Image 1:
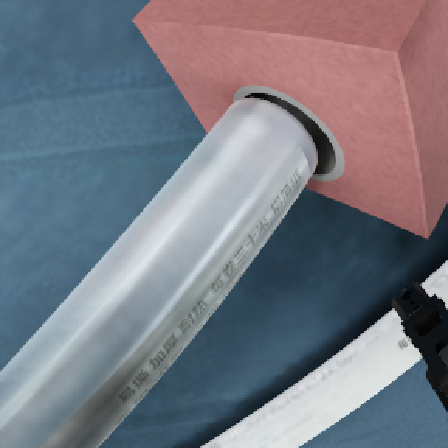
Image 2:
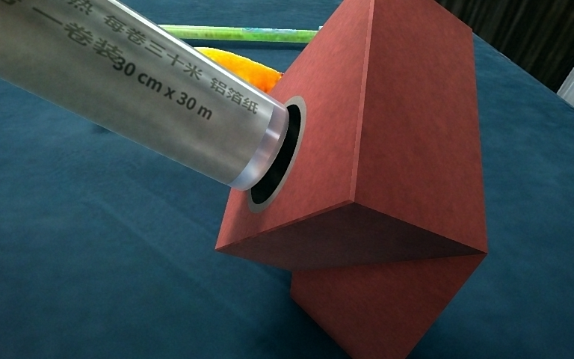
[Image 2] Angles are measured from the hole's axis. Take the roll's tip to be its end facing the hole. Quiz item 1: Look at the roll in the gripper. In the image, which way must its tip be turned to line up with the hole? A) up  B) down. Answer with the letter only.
A
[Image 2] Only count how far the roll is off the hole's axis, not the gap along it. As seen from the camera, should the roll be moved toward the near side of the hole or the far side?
near
